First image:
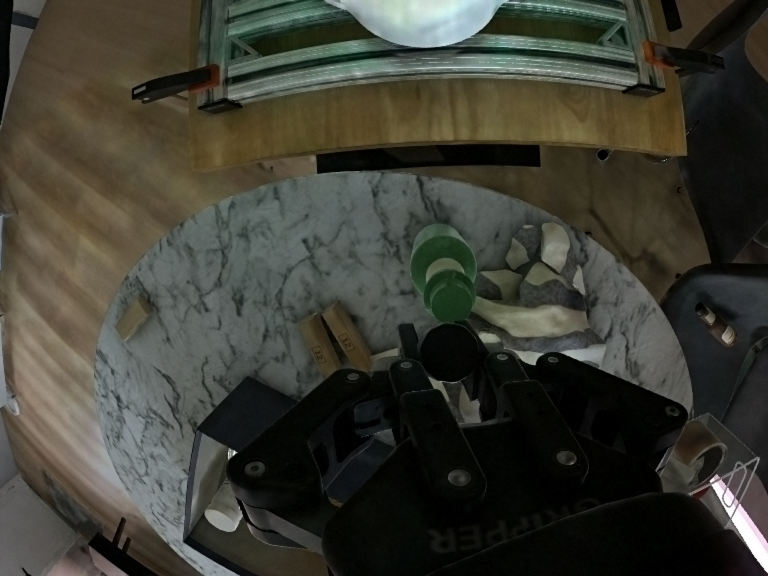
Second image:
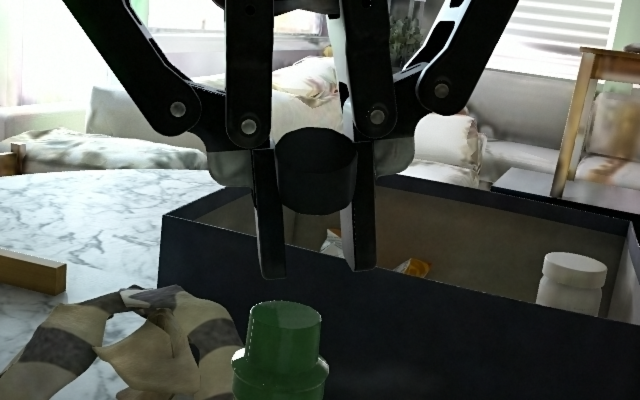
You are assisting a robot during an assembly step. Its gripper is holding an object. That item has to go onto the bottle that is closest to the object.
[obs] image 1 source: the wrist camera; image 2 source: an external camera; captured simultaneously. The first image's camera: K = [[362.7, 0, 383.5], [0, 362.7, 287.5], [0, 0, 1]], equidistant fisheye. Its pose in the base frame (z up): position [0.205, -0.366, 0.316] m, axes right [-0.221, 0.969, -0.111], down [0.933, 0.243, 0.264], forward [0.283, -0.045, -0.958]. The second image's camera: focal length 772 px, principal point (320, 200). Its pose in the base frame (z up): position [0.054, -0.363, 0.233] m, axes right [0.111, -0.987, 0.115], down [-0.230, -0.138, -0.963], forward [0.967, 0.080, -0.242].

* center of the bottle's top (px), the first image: (451, 305)
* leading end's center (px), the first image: (442, 352)
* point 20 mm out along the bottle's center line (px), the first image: (454, 319)
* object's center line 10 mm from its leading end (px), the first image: (447, 353)
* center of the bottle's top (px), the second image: (285, 314)
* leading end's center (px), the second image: (314, 191)
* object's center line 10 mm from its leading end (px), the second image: (315, 162)
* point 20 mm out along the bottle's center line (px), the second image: (293, 246)
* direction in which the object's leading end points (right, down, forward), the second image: [-0.03, 0.77, 0.63]
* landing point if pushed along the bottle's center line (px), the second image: (301, 302)
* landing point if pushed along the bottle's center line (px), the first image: (440, 323)
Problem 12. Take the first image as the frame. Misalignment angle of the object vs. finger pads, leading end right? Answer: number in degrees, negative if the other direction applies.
1
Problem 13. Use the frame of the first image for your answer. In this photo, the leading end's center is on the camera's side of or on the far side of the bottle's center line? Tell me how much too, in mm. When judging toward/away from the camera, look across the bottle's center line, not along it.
8.2 mm to the far side
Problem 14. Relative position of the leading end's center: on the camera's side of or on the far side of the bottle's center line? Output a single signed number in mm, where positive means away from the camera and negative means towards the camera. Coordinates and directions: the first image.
8.2
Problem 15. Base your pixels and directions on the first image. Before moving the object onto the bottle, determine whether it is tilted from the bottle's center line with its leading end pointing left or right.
left
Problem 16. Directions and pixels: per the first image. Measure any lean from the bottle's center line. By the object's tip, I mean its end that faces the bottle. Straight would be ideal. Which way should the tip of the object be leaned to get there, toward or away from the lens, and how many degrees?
Toward the lens, 23°
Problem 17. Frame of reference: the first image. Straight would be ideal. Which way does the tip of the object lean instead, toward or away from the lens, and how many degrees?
Away from the lens, 23°
